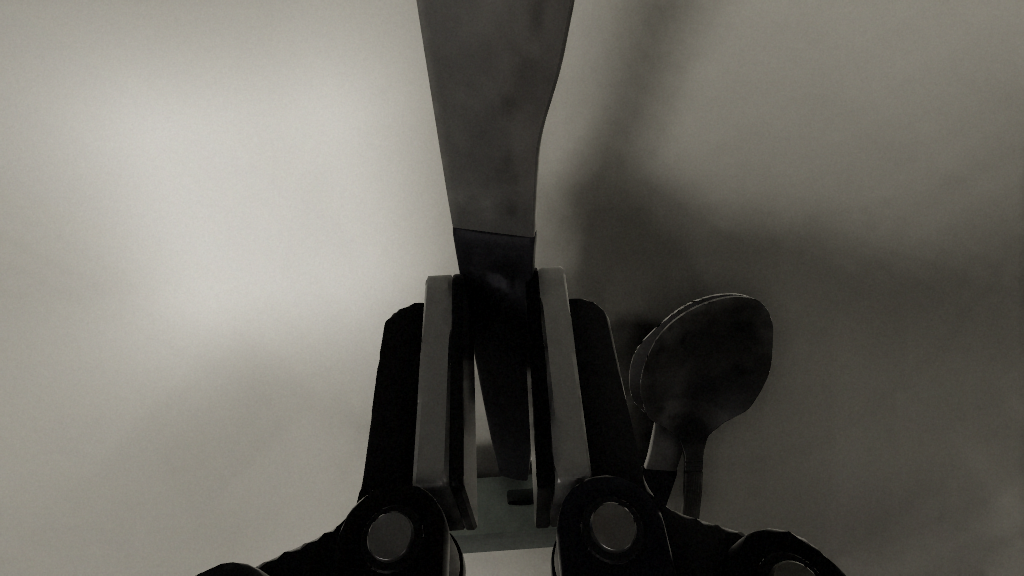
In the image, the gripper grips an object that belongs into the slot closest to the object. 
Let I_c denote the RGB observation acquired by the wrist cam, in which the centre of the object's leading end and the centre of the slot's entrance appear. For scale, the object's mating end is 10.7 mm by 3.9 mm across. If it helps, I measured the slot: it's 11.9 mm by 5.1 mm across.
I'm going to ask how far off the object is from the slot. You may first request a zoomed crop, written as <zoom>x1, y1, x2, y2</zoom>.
<zoom>450, 410, 560, 520</zoom>
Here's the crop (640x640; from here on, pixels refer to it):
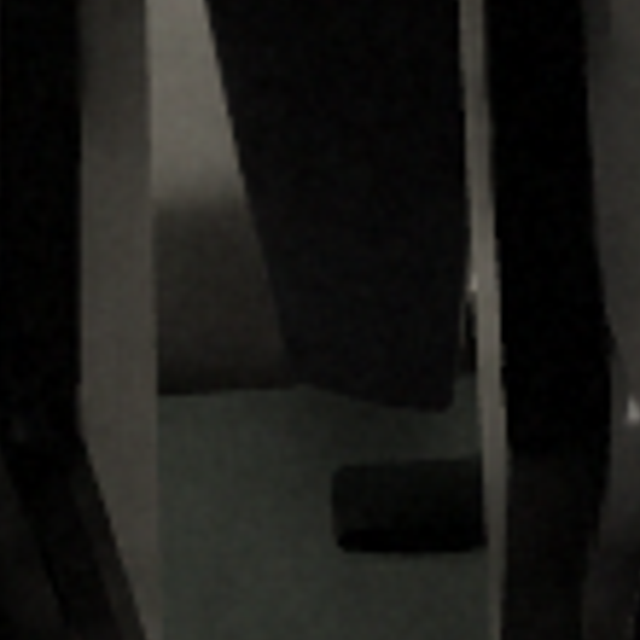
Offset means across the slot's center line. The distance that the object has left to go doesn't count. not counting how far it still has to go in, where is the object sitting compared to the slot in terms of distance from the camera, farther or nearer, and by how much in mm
farther, 6.9 mm
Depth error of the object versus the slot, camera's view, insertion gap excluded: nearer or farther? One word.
farther
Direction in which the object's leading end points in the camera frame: [0.03, 0.64, 0.76]
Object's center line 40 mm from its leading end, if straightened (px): (355, 93)
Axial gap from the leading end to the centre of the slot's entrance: 0.9 mm
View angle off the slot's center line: 16 degrees
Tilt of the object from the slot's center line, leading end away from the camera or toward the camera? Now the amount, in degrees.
0 degrees
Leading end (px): (374, 379)
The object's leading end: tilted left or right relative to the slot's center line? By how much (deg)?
0 degrees
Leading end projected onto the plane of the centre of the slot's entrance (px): (374, 384)
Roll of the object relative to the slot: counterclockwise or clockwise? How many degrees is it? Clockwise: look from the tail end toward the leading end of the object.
Clockwise, 16 degrees
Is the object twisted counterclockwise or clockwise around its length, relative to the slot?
Clockwise
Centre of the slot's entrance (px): (436, 506)
